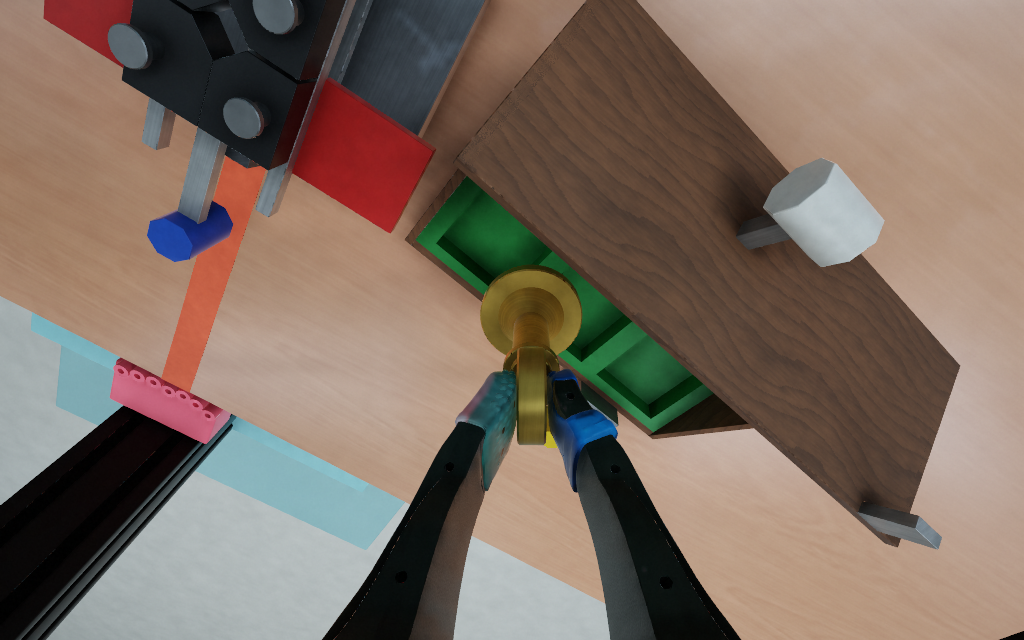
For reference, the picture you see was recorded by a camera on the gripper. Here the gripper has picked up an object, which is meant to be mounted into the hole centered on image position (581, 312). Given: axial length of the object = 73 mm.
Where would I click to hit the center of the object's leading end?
(531, 311)
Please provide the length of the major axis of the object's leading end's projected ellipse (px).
99 px
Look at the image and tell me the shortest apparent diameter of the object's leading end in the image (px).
90 px
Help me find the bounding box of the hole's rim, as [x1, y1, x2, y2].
[519, 254, 644, 362]
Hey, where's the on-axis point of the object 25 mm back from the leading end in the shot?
(531, 340)
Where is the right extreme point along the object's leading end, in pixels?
(580, 313)
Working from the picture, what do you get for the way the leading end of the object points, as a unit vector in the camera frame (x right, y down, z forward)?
[0.03, -0.43, 0.90]
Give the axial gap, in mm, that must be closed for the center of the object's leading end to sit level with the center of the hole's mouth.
42.6 mm
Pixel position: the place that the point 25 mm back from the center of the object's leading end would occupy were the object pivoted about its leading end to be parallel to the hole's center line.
(524, 345)
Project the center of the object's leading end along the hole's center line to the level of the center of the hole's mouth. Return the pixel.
(539, 267)
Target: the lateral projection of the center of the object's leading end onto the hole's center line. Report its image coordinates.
(581, 361)
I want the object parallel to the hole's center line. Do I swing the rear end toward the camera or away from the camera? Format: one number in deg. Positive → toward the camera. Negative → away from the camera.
-5
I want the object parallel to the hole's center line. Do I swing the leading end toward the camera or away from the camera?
toward
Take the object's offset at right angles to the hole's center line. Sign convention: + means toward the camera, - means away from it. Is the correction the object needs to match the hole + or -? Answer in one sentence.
The correction is -.
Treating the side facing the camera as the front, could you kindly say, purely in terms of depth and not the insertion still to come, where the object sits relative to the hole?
In front of it
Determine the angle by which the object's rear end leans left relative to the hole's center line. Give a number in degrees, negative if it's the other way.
-5
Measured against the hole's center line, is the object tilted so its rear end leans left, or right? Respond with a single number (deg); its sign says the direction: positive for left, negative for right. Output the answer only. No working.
-5
